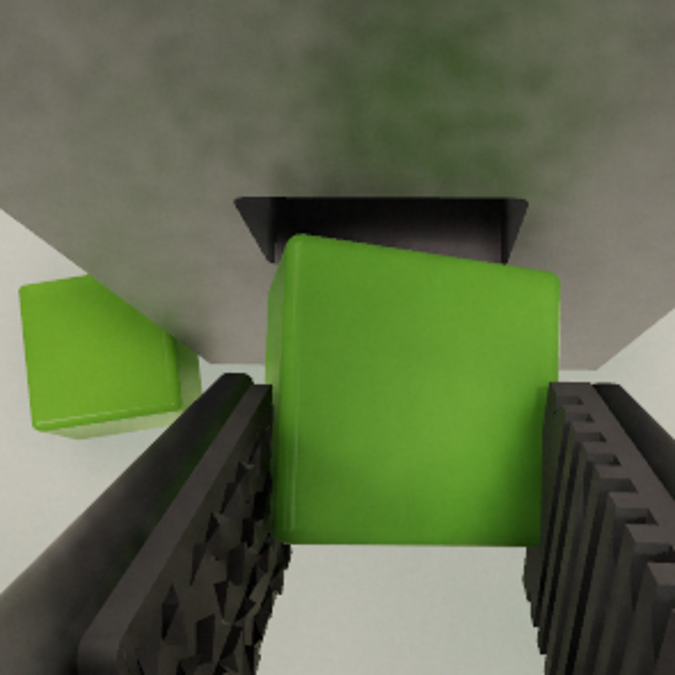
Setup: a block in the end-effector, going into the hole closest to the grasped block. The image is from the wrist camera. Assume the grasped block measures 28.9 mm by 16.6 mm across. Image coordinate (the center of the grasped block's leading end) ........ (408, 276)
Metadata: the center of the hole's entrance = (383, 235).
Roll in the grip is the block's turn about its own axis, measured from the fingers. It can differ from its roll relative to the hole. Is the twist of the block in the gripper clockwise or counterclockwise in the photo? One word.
clockwise
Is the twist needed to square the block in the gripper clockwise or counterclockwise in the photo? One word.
counterclockwise
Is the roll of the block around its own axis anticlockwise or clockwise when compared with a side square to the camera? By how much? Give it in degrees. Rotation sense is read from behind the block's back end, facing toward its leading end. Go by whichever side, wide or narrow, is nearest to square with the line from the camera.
Clockwise, 18.3°
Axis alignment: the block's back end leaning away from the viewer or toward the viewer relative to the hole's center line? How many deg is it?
Away, 1.4°
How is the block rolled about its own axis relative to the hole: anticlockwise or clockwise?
Clockwise
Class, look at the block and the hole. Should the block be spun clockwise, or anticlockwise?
anticlockwise
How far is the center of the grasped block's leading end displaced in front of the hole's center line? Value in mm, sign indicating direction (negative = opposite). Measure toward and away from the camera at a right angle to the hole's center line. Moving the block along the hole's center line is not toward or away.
0.7
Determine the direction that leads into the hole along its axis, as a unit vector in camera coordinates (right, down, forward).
[0.03, -1.00, 0.07]
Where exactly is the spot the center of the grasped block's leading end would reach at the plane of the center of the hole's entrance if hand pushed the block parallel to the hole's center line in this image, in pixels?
(409, 233)
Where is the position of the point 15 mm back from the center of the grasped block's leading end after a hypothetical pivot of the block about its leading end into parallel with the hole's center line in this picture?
(405, 412)
